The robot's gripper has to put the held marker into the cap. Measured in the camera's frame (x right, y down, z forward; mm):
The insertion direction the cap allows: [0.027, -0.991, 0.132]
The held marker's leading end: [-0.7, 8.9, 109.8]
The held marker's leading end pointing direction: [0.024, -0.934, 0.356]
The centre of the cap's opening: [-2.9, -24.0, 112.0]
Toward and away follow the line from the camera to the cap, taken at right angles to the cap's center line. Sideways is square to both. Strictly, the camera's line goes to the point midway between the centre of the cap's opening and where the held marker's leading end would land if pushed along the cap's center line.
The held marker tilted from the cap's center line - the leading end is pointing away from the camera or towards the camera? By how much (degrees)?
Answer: Away, 13°
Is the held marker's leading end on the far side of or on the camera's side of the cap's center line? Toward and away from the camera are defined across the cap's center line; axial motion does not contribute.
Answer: Far side
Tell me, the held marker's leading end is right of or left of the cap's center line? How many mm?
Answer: Right, 3.1 mm
